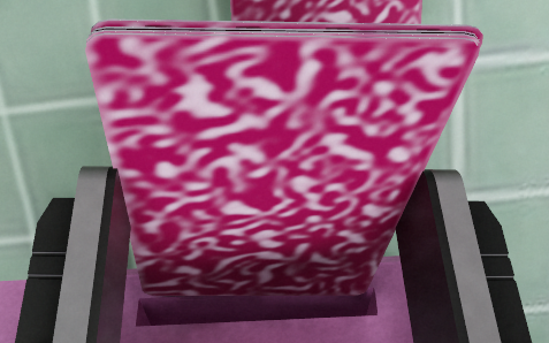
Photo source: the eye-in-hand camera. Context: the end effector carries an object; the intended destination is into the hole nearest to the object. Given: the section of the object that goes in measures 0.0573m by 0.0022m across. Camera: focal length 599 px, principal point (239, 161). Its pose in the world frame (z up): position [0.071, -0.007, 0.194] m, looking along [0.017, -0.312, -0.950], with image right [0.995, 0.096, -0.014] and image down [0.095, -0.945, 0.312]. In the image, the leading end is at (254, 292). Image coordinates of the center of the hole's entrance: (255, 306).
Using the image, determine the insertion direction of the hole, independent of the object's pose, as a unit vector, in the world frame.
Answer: [0.13, -0.82, -0.56]
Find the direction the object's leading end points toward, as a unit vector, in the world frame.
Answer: [0.04, -0.82, -0.58]
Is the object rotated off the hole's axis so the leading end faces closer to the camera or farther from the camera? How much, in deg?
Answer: farther, 1°
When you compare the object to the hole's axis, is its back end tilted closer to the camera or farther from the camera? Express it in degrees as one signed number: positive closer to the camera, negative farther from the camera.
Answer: 1
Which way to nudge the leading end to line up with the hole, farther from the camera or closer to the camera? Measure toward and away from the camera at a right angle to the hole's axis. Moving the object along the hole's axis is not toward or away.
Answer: closer
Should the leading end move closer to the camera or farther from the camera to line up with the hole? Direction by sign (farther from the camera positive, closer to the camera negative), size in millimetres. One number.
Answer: -2.2
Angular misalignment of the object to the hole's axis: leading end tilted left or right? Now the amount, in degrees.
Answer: left, 5°
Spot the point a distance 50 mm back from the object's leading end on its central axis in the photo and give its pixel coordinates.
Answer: (268, 182)
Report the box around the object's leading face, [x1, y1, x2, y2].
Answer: [146, 288, 362, 296]
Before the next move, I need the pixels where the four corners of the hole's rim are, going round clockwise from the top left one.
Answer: (137, 298), (374, 287), (379, 315), (135, 326)
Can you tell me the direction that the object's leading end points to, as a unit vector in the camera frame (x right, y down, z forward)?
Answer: [-0.03, 0.60, 0.80]
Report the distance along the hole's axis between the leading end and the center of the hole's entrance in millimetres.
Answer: 4.1 mm
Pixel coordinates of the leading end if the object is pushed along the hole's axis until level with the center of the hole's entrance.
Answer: (255, 298)
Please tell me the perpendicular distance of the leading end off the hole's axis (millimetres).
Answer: 2.2 mm
